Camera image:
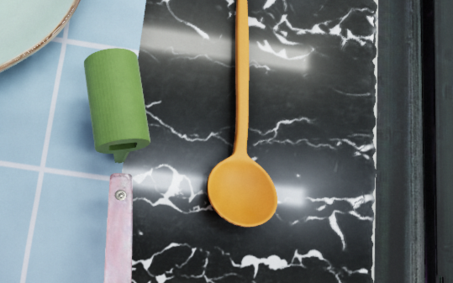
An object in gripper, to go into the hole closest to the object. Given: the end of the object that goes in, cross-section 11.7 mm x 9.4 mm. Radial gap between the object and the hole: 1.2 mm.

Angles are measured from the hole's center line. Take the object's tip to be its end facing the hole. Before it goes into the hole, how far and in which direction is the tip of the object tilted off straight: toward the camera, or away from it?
19.6° away from the camera
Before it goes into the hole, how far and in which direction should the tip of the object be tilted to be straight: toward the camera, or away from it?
19.6° toward the camera
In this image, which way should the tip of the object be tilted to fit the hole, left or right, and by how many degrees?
Left, 8.5 degrees
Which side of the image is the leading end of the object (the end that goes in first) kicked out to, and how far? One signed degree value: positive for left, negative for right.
-8.5°
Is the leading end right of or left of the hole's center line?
left
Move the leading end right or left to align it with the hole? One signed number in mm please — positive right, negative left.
+3
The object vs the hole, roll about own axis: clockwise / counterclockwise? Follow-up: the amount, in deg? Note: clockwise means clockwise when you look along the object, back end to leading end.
counterclockwise, 0.7°
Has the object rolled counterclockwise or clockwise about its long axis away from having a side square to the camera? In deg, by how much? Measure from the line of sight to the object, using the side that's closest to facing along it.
counterclockwise, 0.2°
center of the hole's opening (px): [122, 146]
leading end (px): [121, 176]
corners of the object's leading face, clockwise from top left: [110, 171], [132, 172], [131, 181], [110, 180]
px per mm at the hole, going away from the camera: 0.5
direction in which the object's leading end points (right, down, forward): [0.00, -0.88, 0.47]
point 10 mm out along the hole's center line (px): [125, 165]
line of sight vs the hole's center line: 76.1°
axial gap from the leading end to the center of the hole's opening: 15 mm
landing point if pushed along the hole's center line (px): [117, 147]
